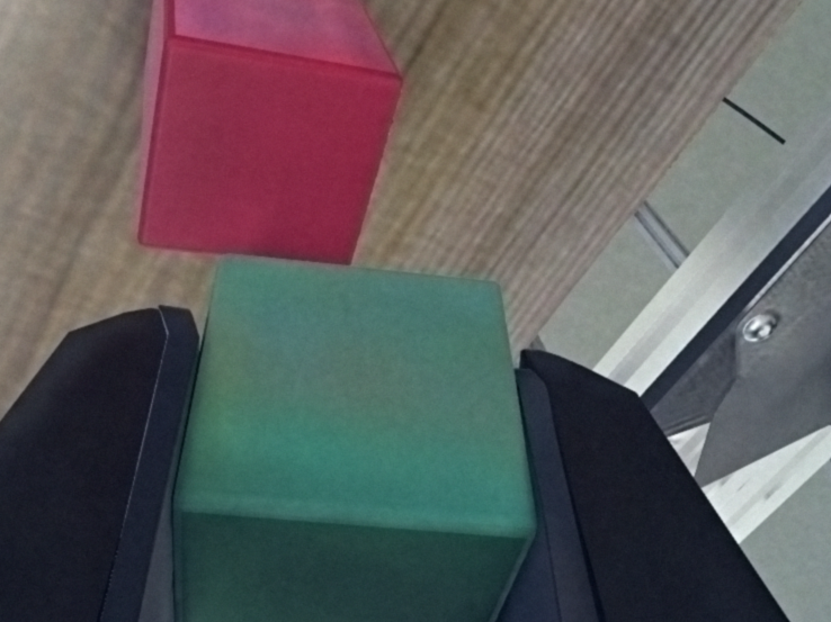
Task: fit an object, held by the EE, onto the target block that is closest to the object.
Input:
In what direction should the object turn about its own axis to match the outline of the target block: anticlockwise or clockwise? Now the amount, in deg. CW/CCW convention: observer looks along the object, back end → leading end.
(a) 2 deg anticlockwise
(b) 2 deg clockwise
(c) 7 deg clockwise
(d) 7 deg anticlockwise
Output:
c
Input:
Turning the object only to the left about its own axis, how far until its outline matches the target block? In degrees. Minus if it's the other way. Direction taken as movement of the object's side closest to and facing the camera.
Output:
-7
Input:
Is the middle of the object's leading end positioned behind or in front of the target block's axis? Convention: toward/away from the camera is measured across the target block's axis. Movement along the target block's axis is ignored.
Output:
Behind
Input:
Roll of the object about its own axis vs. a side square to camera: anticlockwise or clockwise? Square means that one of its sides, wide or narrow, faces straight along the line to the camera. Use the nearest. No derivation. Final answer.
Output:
Clockwise
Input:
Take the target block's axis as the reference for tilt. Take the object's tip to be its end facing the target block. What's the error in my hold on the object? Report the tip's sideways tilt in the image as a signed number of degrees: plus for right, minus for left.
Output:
11°
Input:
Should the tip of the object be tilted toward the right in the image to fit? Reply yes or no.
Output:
no
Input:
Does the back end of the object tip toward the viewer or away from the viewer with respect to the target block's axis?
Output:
Away
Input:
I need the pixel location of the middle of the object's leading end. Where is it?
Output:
[346, 358]
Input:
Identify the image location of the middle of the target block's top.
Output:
[267, 168]
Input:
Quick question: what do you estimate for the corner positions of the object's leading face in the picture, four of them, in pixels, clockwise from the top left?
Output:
[219, 247], [502, 276], [448, 448], [213, 428]
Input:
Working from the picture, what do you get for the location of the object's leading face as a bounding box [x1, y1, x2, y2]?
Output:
[213, 247, 502, 448]
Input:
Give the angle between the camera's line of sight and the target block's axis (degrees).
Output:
29 deg
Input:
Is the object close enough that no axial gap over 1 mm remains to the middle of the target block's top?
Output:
No
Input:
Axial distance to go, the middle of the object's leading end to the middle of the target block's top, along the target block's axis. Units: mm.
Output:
23.5 mm
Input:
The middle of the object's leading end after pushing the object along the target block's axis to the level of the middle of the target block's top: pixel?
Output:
[318, 244]
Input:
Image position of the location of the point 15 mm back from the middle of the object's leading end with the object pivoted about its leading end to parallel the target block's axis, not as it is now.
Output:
[370, 456]
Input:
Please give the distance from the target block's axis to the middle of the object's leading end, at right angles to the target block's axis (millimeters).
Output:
13.6 mm
